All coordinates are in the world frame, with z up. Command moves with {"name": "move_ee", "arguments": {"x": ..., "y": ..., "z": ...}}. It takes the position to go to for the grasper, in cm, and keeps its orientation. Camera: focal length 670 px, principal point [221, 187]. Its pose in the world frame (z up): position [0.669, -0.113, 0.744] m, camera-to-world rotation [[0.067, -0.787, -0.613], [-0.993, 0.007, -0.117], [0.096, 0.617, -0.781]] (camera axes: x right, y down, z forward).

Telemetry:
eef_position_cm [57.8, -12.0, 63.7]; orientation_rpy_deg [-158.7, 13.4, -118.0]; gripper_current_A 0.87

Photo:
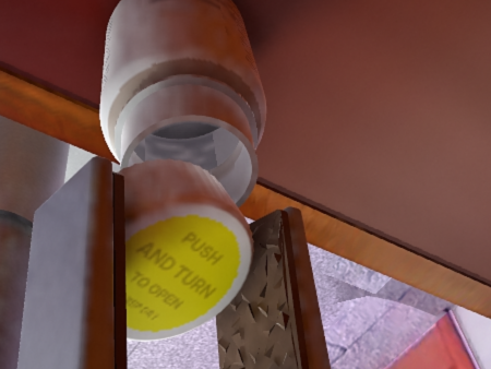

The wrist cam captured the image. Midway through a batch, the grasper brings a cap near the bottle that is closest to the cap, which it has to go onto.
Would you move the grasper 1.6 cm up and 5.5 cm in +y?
{"name": "move_ee", "arguments": {"x": 57.8, "y": -6.5, "z": 65.3}}
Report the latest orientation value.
[-158.7, 13.4, -118.0]
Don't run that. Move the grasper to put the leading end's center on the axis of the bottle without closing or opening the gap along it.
{"name": "move_ee", "arguments": {"x": 58.7, "y": -12.9, "z": 63.7}}
